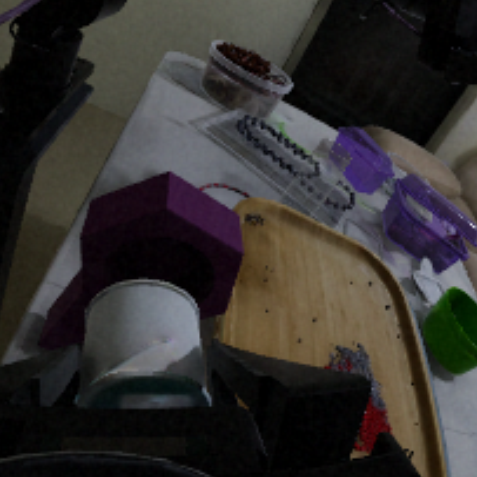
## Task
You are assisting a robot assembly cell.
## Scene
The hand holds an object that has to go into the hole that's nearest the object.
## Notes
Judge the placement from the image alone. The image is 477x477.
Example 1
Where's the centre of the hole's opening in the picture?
[158, 279]
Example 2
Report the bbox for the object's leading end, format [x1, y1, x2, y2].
[84, 278, 199, 355]
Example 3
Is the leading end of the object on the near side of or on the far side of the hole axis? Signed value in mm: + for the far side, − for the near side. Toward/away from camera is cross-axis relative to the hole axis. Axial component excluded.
2.2
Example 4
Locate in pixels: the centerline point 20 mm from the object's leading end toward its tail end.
[142, 357]
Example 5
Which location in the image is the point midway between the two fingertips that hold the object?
[145, 357]
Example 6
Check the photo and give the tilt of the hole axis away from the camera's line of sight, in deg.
47
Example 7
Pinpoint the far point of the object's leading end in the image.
[139, 356]
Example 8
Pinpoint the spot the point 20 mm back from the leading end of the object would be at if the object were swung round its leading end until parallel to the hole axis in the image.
[137, 360]
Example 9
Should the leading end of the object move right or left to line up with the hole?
Right
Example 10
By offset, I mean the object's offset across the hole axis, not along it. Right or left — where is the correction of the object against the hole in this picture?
Right
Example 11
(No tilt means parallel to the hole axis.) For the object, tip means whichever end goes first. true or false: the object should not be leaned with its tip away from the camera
true
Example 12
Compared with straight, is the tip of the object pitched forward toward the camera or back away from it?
The tip is pitched back away from the camera.
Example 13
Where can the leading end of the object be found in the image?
[142, 320]
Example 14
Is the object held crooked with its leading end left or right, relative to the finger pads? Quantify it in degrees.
0°
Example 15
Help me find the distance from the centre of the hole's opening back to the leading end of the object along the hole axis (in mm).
22.9
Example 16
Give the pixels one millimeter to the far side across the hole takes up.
1.5
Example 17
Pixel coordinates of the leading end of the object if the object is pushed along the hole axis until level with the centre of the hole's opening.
[146, 281]
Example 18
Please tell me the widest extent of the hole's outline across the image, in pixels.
114
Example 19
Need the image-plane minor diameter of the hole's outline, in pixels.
77
